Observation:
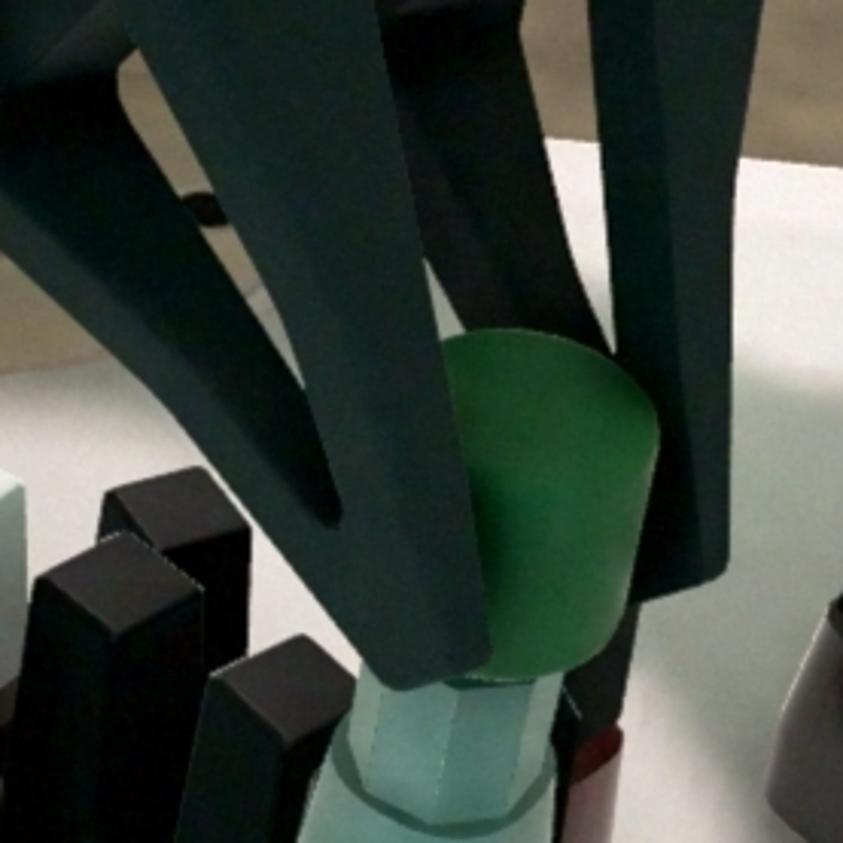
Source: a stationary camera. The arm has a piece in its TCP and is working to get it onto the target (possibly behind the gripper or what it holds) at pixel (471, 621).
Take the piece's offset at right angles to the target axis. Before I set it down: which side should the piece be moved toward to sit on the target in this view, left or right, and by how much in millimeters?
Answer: Left, 1.4 millimeters
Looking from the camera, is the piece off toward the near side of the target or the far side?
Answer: Near side
